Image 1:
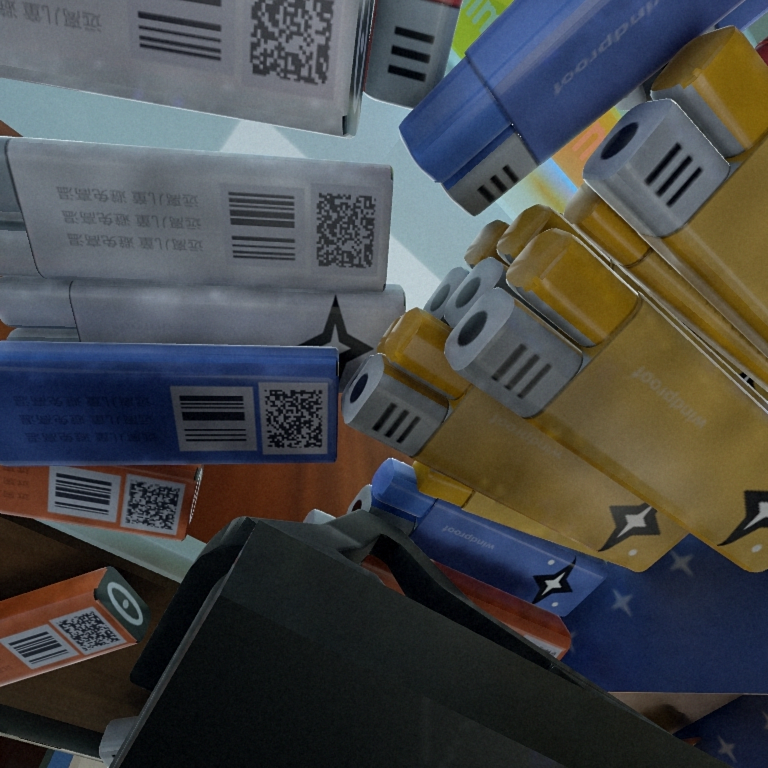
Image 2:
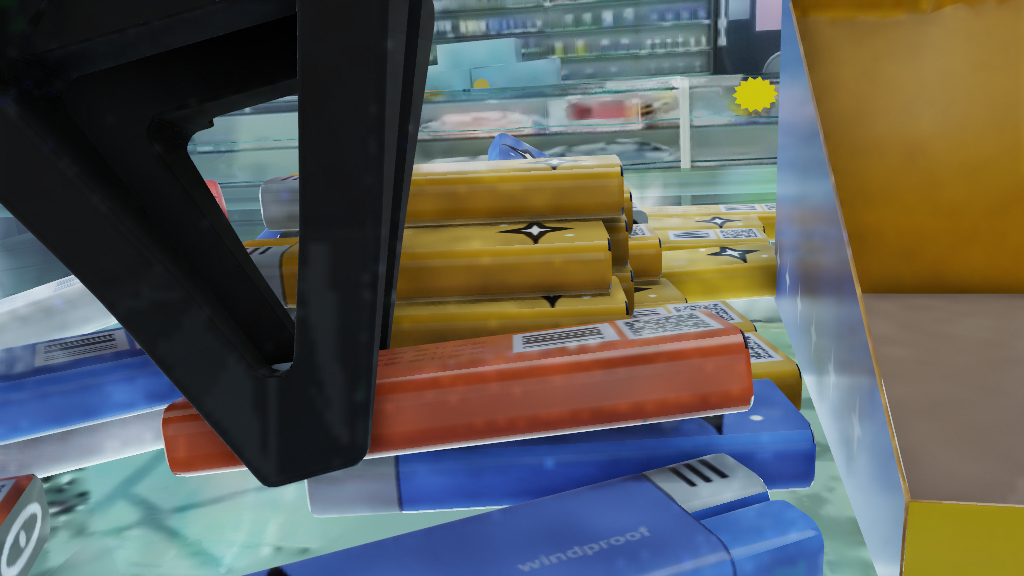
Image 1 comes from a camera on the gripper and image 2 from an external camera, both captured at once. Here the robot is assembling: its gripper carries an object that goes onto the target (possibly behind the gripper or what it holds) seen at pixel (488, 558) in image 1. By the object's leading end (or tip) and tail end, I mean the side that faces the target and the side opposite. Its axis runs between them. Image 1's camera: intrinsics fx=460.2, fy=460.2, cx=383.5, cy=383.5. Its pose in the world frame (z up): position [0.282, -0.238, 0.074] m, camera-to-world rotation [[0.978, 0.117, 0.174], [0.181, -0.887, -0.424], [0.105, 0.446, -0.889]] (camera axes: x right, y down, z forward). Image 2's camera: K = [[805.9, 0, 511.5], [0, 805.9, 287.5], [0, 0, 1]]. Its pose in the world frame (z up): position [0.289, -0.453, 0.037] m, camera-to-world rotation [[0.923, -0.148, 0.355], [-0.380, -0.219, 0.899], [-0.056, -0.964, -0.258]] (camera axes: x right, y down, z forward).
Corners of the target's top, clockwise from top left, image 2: [329, 399], [770, 374], [818, 427], [299, 457]
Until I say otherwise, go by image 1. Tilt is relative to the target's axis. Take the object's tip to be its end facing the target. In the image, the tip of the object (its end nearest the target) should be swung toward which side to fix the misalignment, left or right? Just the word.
right
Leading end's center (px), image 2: [464, 427]
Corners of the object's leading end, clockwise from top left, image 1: [312, 503], [554, 610], [510, 667], [270, 573]
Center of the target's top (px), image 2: [554, 412]
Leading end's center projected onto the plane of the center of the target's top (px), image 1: [418, 578]
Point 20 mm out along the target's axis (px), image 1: [512, 619]
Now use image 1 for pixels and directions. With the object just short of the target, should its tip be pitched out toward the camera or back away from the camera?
Out toward the camera
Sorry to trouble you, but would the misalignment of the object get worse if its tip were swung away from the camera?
Yes
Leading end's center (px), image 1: [421, 593]
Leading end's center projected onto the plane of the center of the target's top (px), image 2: [466, 459]
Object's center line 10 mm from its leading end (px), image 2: [455, 363]
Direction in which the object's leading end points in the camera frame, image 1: [-0.12, -0.29, 0.95]
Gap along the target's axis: 5 mm
